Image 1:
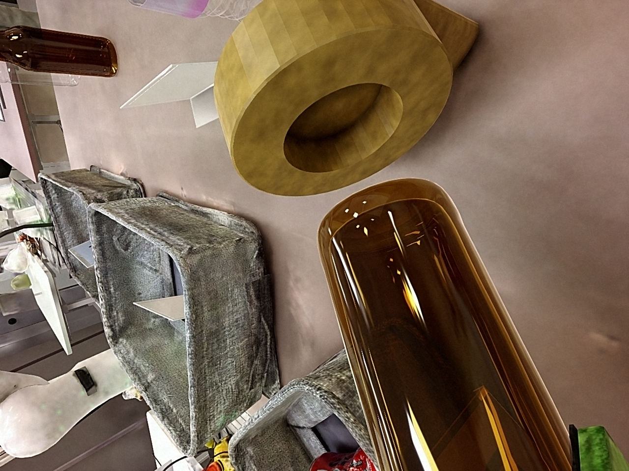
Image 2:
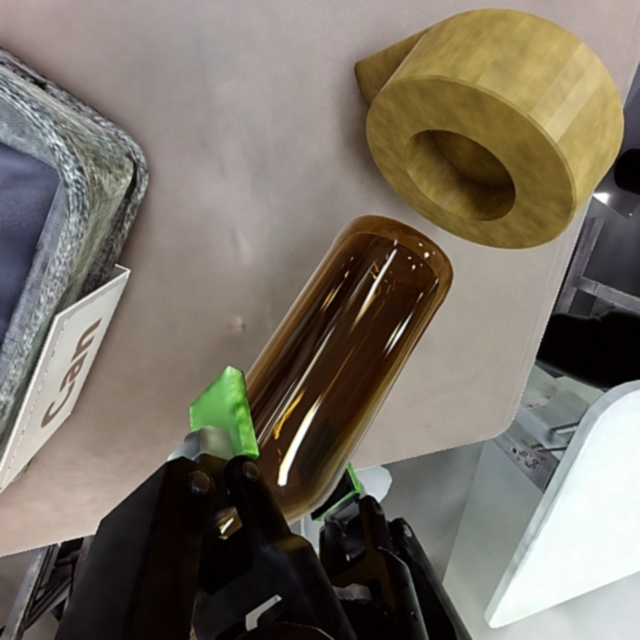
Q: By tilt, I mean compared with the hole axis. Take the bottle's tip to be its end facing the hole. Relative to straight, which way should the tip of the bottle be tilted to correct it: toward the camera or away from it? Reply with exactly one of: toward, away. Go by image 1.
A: toward
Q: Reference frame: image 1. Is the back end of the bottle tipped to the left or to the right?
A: left
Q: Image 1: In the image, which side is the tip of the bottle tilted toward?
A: Right
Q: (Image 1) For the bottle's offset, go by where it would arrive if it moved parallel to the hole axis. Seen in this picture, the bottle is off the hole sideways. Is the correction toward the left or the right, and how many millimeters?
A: Toward the right, 0.8 mm
